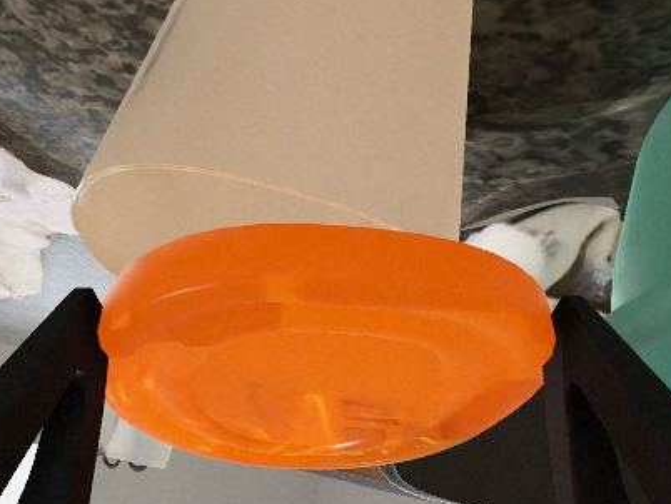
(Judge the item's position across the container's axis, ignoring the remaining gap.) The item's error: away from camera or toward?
Away from the camera.
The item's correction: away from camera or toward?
Toward the camera.
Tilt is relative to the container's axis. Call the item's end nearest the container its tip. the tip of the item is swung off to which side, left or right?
left
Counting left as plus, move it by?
18 mm
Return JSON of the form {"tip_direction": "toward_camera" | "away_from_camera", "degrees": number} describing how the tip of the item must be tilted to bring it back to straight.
{"tip_direction": "toward_camera", "degrees": 13}
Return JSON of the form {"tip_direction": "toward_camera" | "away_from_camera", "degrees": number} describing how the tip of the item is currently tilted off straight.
{"tip_direction": "away_from_camera", "degrees": 13}
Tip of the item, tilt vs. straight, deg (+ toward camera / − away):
-13°
